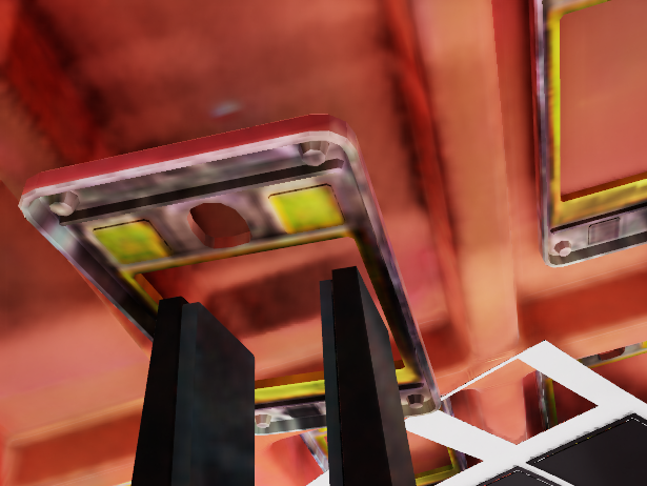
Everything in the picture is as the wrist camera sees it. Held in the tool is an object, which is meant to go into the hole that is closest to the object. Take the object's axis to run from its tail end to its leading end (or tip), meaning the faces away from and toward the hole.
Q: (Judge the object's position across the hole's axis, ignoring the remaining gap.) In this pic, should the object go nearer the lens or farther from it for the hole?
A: Nearer

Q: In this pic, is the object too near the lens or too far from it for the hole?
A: Too far

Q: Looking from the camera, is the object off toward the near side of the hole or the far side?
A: Far side

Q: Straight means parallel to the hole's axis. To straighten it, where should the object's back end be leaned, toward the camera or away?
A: It should be leaned toward the camera.

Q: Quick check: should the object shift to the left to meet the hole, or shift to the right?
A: It should shift to the right.

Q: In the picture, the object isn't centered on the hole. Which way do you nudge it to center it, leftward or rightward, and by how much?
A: Rightward, 4.4 mm

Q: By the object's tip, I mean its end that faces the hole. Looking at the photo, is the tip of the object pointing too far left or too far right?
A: It's pointing too far right.

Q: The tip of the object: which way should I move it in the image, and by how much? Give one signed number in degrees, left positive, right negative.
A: 6.9°

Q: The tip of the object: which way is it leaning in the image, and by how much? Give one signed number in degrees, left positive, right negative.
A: -6.9°
